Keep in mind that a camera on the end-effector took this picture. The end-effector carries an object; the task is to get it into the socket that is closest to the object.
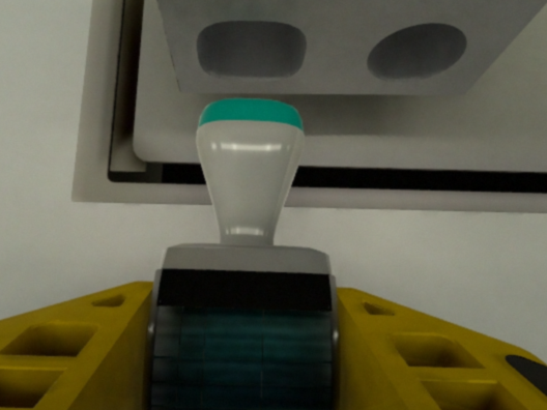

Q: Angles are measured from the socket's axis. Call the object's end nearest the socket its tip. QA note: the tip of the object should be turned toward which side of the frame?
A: Left
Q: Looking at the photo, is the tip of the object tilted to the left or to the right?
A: To the right.
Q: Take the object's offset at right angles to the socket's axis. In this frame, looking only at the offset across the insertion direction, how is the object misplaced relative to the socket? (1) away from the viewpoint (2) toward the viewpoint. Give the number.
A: 1
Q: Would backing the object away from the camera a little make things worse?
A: Yes
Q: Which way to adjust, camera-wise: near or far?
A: Near.
